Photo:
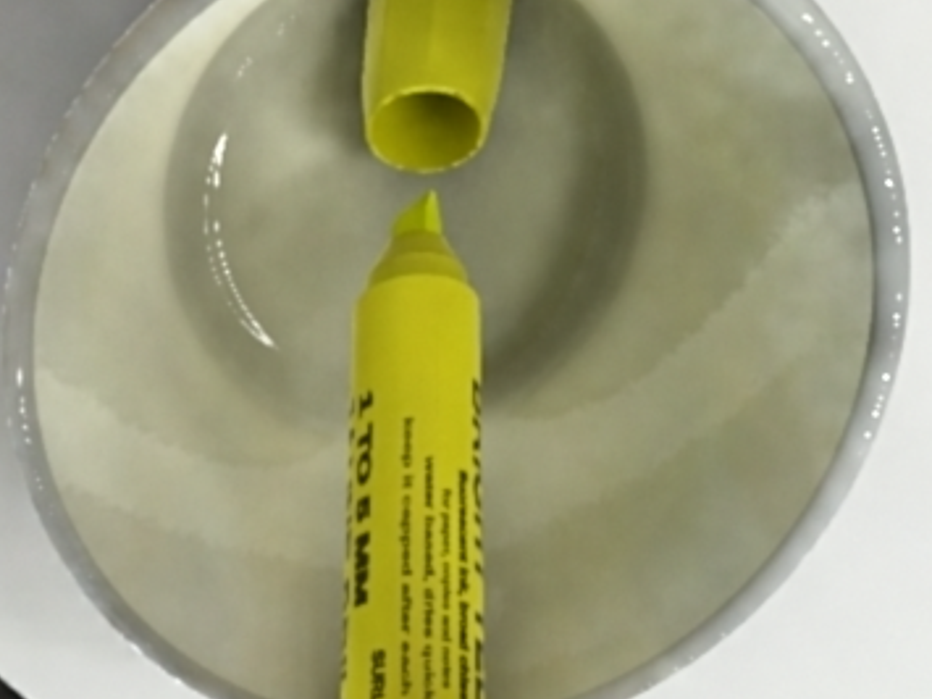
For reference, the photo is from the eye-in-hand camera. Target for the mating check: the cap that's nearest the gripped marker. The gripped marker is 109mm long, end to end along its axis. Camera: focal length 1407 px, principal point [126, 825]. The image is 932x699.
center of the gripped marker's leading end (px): [420, 196]
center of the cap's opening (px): [425, 131]
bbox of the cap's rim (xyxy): [370, 90, 481, 169]
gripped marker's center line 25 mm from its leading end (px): [418, 372]
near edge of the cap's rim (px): [429, 90]
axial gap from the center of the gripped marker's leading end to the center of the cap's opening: 11.8 mm
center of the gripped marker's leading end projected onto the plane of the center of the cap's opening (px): [428, 120]
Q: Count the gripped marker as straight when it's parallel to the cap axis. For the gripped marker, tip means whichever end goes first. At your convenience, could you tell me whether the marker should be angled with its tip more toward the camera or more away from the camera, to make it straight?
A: Away
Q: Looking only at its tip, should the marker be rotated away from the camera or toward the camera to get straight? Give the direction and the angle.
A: Away from the camera, 4°
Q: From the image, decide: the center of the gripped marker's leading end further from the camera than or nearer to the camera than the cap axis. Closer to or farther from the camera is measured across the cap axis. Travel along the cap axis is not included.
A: nearer
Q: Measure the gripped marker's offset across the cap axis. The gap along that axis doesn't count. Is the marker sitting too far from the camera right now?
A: No
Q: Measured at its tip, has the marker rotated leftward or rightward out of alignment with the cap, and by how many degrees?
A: Leftward, 5°
